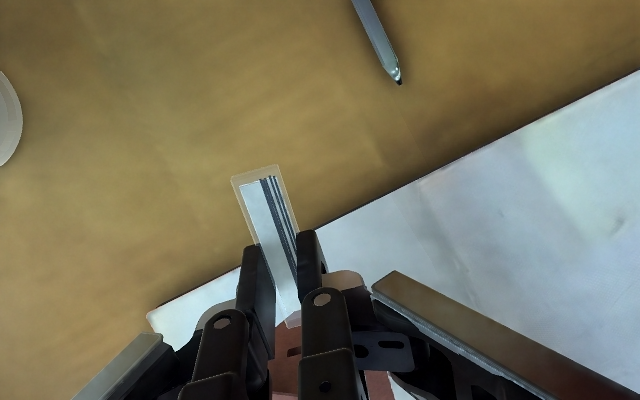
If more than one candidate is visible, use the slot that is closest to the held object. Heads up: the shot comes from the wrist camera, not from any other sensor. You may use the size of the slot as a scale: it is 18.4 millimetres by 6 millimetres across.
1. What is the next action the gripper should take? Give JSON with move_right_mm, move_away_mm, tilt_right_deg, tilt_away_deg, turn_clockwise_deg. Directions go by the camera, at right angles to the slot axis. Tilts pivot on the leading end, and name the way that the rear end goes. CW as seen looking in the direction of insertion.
{"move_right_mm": -2.1, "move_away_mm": -8.0, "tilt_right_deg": 1, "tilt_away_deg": 16, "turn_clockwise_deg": 1}
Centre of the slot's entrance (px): (309, 347)
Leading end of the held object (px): (307, 321)
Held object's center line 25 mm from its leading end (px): (289, 271)
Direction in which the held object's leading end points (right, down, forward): [0.25, 0.87, 0.43]
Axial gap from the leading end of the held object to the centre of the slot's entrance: 6.8 mm
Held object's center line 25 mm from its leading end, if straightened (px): (288, 263)
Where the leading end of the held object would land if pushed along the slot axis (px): (311, 336)
